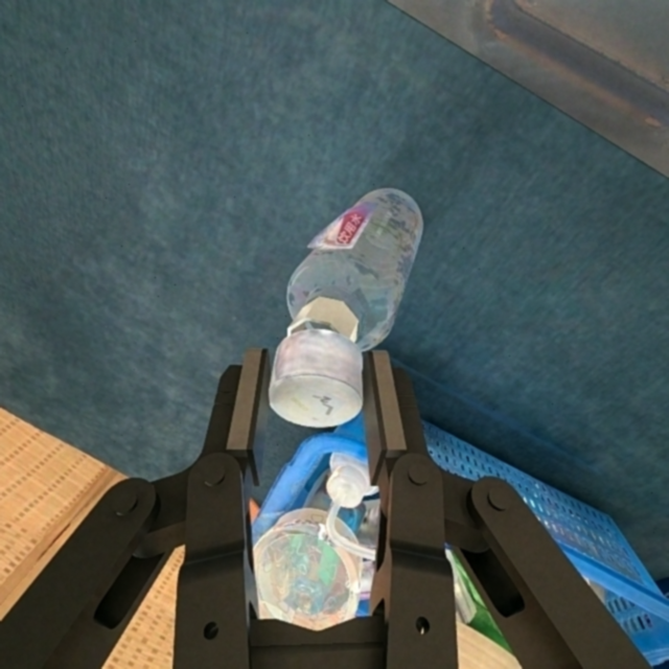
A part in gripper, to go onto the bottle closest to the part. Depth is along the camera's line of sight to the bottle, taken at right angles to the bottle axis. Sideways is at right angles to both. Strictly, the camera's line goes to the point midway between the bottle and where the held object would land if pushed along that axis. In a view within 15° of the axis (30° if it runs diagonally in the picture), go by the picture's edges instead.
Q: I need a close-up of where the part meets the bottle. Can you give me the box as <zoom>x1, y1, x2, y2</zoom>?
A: <zoom>250, 260, 390, 400</zoom>
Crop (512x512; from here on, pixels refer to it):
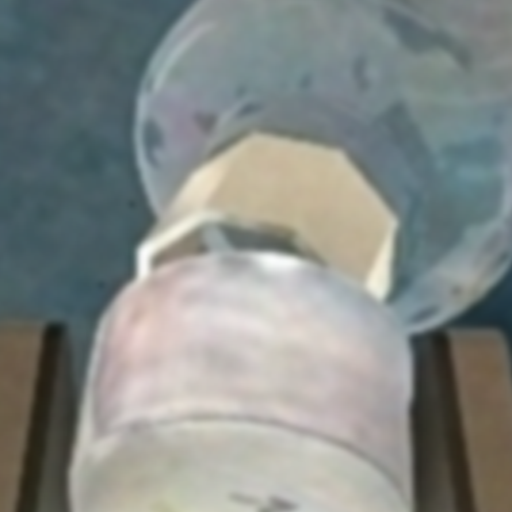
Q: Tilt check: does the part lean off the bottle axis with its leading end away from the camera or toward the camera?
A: toward
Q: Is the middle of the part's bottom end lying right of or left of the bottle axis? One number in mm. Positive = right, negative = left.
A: 3.4
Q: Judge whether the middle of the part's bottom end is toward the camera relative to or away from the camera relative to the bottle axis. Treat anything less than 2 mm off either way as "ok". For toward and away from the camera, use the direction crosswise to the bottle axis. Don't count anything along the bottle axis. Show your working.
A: Leading end at (255, 353), bottle at (241, 313)
Gap along the axis ≈ 9.8 mm
Pushed straight on, it lands at (283, 301)
Its miss has a component of 30.5 px toward the camera
Scale that way ≈ 6.9 px/mm
Offset = 30.5 / 6.9 = 4.4 mm
Final answer: toward
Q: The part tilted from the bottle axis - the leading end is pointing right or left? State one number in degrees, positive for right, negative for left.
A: -18
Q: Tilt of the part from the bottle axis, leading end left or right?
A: left
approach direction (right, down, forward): [0.29, -0.54, 0.79]
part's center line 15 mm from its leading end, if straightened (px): (205, 443)
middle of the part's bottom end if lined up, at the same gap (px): (212, 364)
